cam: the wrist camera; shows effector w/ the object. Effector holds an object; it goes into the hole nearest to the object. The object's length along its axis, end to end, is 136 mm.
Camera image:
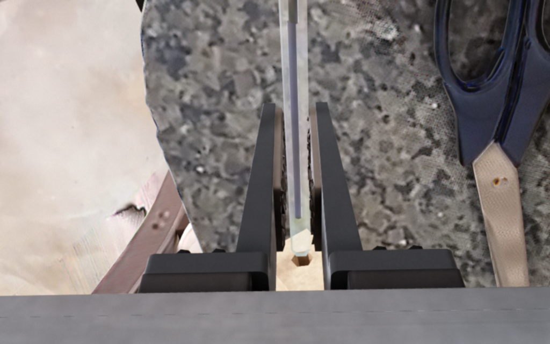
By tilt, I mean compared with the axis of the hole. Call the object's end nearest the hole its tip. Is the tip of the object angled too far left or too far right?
Too far left
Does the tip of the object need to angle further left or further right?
Further right
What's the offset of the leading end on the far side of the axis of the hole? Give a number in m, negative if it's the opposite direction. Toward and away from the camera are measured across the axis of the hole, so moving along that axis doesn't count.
+0.0015
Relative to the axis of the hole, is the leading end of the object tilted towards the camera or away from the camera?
Away
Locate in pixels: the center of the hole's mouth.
(302, 258)
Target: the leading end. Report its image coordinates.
(300, 249)
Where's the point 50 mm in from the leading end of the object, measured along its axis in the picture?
(297, 158)
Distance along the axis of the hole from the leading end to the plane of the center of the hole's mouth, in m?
0.0037 m
